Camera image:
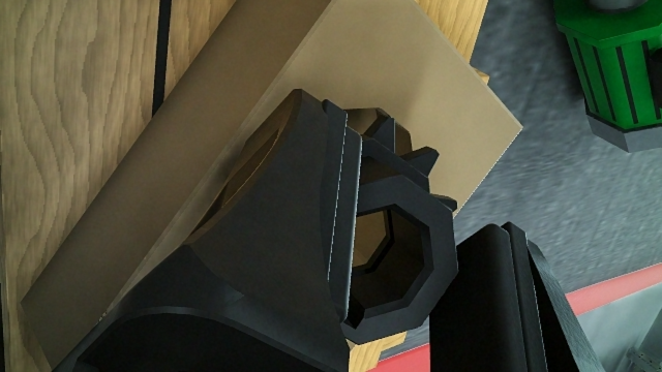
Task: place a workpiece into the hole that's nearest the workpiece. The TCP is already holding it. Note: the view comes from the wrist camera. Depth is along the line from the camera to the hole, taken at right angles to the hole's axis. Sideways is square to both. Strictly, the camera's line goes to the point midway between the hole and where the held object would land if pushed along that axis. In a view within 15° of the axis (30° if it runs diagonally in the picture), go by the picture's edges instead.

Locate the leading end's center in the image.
(342, 226)

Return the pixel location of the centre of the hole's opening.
(327, 210)

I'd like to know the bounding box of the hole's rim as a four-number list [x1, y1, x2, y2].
[225, 108, 415, 304]

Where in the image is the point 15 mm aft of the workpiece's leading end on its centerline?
(362, 245)

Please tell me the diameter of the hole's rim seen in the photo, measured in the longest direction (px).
230 px

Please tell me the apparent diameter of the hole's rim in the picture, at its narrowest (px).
144 px

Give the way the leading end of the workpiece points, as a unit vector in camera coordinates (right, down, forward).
[-0.30, -0.23, 0.93]

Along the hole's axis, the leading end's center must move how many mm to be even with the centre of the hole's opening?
16.2 mm

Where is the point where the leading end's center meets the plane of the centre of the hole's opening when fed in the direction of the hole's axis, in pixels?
(305, 193)

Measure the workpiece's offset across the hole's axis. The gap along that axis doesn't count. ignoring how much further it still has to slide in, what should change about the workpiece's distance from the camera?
make it farther

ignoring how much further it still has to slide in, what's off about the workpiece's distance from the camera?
it's too close

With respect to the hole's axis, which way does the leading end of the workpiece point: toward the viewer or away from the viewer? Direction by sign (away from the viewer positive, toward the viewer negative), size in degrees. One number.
27

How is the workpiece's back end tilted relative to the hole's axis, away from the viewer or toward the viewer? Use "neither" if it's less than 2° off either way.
Toward
